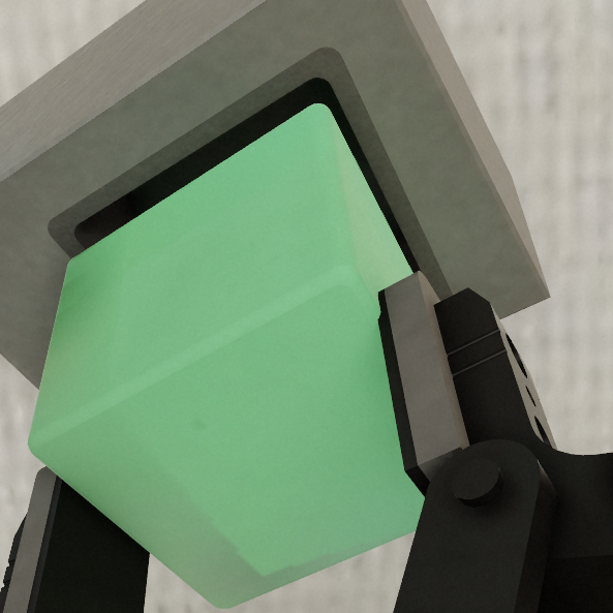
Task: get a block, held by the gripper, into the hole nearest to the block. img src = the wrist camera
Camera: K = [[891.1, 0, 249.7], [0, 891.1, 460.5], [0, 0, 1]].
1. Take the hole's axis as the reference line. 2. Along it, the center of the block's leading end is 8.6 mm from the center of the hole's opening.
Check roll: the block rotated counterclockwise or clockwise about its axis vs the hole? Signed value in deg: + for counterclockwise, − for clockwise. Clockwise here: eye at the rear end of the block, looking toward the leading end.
0

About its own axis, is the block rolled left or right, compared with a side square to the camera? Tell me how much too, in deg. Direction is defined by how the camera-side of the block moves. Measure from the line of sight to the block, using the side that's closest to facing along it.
Left, 32°

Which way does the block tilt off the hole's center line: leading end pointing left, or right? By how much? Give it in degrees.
Left, 3°
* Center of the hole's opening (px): (264, 263)
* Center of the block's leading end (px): (264, 287)
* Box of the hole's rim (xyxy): [67, 73, 451, 403]
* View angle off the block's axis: 35°
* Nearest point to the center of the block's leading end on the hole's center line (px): (263, 288)
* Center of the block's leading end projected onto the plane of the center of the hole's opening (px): (265, 262)
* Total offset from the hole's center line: 0 mm
